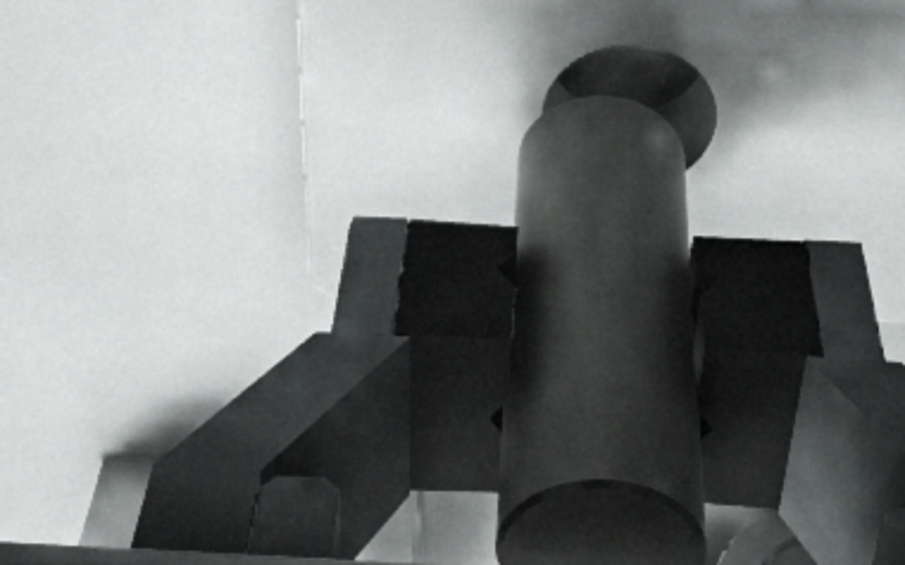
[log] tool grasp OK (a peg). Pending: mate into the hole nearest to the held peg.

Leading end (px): [600, 159]
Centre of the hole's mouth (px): [629, 118]
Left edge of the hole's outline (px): [542, 120]
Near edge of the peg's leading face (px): [599, 92]
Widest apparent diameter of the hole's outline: 173 px
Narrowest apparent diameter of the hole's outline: 142 px
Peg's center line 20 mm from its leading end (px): [600, 299]
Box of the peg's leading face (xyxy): [518, 92, 684, 223]
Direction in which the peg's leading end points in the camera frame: [0.04, -0.62, 0.78]
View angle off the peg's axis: 38 degrees
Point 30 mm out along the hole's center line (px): [635, 321]
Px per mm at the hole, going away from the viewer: 8.5
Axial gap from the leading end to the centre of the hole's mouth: 2.3 mm
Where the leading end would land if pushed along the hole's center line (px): [600, 146]
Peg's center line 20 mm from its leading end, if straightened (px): [601, 292]

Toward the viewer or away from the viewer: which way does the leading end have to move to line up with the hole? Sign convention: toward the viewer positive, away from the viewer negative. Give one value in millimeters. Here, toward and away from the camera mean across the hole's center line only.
3.2

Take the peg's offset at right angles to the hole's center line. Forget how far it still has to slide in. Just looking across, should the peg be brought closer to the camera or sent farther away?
closer

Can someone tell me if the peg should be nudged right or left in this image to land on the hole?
It should be nudged right.

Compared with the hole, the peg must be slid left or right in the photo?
Right

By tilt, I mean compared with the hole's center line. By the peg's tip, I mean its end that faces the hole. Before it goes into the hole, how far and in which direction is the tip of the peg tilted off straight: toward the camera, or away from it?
2° toward the camera
